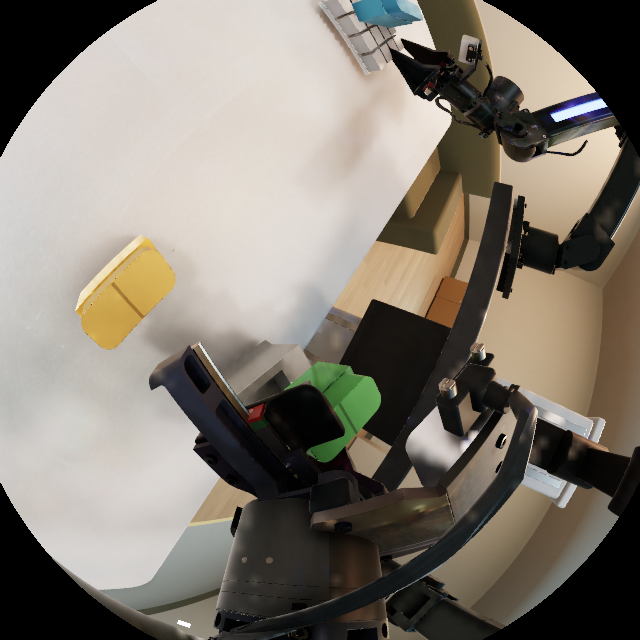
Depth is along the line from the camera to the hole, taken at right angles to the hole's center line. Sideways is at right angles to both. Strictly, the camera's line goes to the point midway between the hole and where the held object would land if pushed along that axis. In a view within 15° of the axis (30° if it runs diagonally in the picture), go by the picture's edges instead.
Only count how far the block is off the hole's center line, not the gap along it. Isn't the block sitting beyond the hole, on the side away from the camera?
Yes

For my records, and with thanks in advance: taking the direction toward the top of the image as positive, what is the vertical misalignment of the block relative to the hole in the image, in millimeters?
+15.5 mm

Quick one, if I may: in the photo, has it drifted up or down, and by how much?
Up, 15.5 mm

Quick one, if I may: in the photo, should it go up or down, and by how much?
Down, 15.5 mm

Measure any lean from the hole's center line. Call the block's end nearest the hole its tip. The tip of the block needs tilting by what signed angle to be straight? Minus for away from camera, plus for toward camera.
+2.5°

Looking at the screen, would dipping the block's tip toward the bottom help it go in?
Yes

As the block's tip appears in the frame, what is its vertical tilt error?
Tip tilted up
